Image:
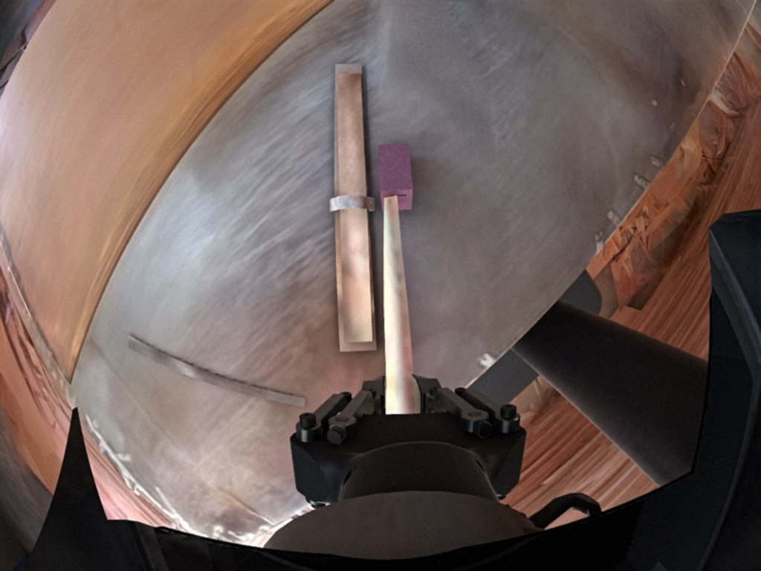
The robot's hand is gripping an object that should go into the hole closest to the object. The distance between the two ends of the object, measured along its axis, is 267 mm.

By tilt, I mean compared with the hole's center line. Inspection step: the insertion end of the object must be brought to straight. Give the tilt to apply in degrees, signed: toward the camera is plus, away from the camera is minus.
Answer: 9°
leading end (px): (390, 196)
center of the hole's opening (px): (398, 195)
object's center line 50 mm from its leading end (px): (392, 244)
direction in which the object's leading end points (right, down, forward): [-0.02, -0.92, 0.39]
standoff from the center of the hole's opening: 1.1 mm
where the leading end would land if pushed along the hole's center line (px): (390, 195)
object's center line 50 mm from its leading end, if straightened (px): (393, 248)
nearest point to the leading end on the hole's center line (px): (398, 196)
